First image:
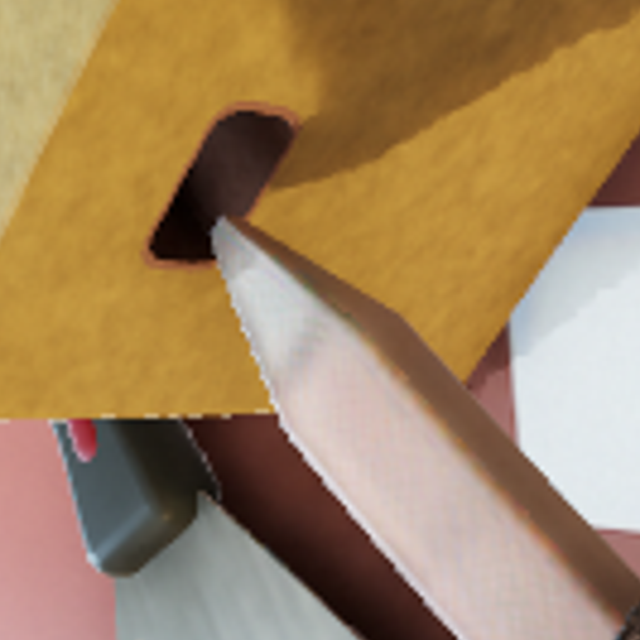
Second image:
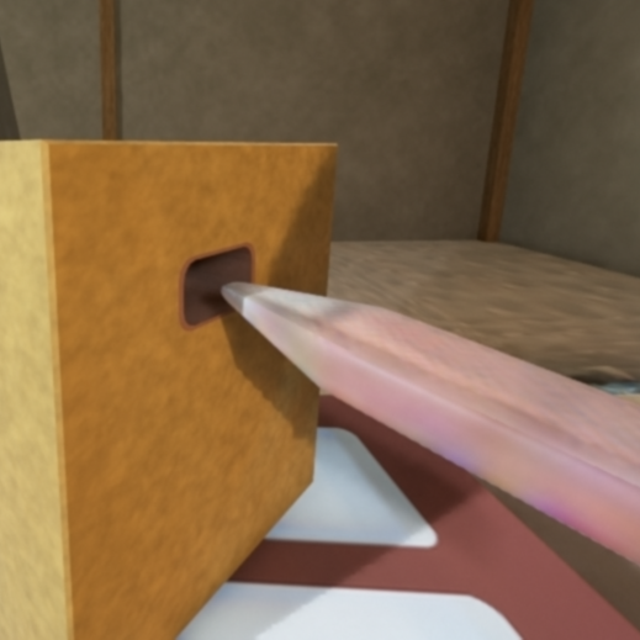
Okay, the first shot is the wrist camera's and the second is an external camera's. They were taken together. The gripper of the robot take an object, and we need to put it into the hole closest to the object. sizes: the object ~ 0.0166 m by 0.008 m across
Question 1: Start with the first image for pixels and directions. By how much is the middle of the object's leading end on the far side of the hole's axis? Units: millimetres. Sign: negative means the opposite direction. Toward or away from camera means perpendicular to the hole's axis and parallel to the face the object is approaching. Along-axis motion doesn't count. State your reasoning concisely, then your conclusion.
The first image: leading end at (219, 222), hole at (220, 189)
The second image: leading end at (226, 287), hole at (220, 284)
Let g be the gap along the axis, d the offset away from the first image's camera, and s the offset to the right in the first image
s ≈ -2.2 mm
In the first image it looks 2.6 mm out along the axis: 0.77 g + 0.64 d + 0.01 s = 2.6
In the second image it looks 0.3 mm across the axis (down is positive): 0.97 d + 0.23 s = 0.3
Solving: g = 2.7 mm, d = 0.8 mm
So: 0.8
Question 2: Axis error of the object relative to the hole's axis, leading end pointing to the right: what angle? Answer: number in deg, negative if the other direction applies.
-1
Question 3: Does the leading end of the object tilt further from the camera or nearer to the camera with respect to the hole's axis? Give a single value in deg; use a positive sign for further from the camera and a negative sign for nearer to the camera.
-9
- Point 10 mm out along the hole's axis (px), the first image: (267, 250)
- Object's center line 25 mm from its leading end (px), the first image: (362, 398)
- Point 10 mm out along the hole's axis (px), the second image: (272, 296)
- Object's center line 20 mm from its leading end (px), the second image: (341, 340)
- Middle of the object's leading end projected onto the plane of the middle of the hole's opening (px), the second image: (212, 284)
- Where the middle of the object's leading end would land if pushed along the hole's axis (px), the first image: (207, 206)
